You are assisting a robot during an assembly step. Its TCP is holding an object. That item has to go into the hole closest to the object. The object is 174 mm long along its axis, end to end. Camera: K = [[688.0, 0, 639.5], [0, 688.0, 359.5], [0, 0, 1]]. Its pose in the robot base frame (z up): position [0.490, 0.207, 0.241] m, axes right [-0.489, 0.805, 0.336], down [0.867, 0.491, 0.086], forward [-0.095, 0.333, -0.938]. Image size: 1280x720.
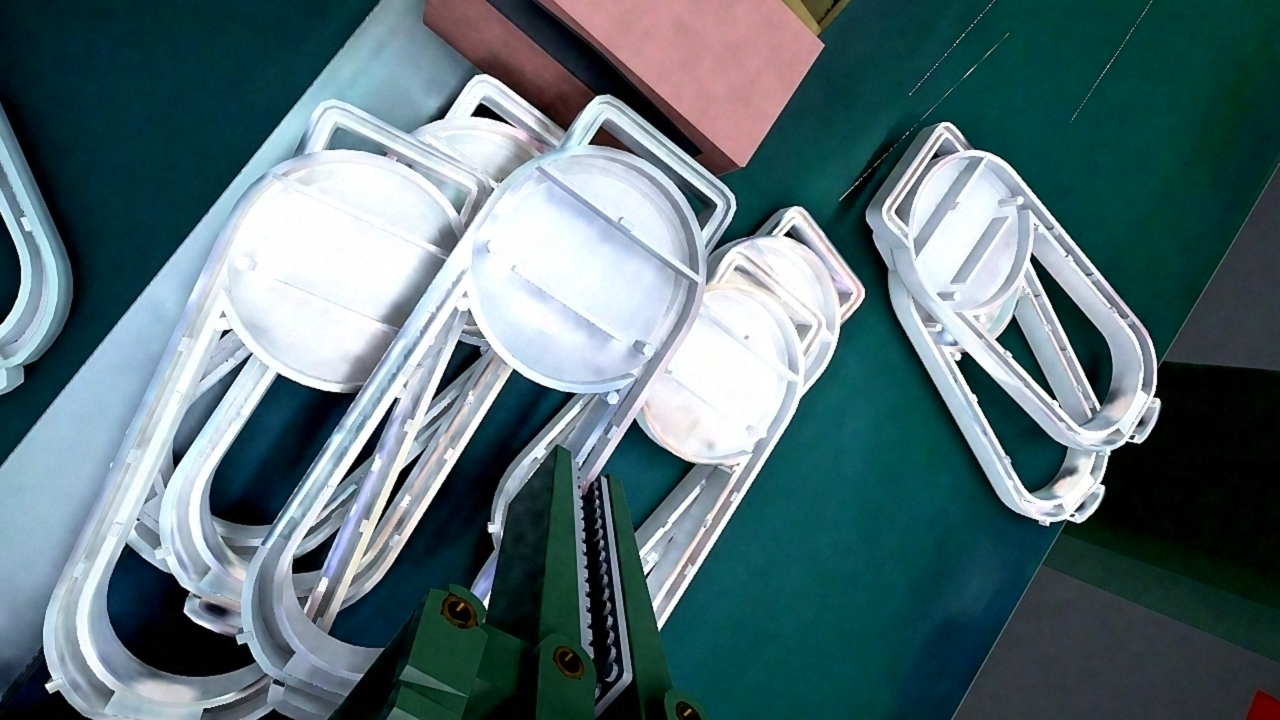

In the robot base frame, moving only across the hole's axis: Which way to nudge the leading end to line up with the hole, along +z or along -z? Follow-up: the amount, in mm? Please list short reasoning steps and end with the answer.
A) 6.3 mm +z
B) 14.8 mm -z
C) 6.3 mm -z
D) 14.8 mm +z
Move right ≈ -30.5 mm, along [0.07, 0.99, 0.11]
Move farther from the camera ≈ 3.0 mm, along [0.01, 0.11, -0.99]
z: -30.5 × 0.11 + 3.0 × -0.99 = -6.3 mm
Answer: C
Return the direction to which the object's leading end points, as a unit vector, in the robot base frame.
[-1.00, 0.04, 0.08]
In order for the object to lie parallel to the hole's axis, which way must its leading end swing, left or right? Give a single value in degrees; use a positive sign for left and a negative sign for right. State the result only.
-1
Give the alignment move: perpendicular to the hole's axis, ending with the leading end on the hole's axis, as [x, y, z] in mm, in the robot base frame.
[-2.1, -29.9, -6.4]
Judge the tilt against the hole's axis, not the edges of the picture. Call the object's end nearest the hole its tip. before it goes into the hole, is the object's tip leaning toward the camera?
yes
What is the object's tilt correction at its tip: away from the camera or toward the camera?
The tip needs 5° away from the camera.
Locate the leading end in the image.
(669, 147)
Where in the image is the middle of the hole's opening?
(584, 62)
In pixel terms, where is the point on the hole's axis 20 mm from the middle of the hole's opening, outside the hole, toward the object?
(542, 122)
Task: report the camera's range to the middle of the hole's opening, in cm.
19.8 cm
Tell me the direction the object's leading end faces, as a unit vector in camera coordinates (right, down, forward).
[0.54, -0.84, 0.03]
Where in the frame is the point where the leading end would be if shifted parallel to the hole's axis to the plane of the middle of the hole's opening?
(679, 132)
